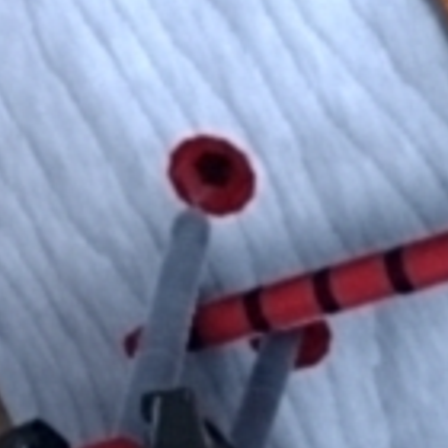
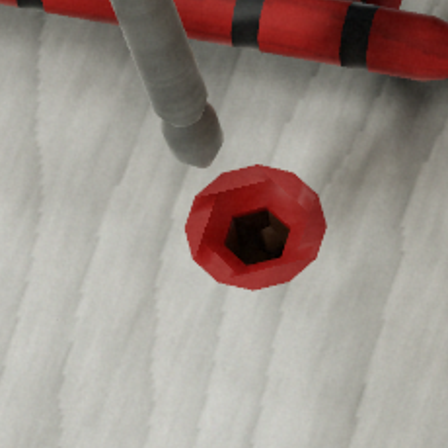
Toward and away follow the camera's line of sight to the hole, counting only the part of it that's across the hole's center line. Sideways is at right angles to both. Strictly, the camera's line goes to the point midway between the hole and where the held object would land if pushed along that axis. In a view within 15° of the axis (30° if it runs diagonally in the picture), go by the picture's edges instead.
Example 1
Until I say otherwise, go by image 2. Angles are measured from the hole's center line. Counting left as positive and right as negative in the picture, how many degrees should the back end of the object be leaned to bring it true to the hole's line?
-6°

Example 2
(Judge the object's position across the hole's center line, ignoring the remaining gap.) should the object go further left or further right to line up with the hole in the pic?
further right

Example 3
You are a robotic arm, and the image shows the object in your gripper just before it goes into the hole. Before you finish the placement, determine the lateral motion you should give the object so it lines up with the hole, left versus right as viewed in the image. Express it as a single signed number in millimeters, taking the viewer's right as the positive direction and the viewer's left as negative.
+2.8 mm

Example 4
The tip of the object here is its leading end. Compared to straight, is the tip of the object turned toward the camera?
Yes

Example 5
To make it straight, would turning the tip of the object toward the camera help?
No
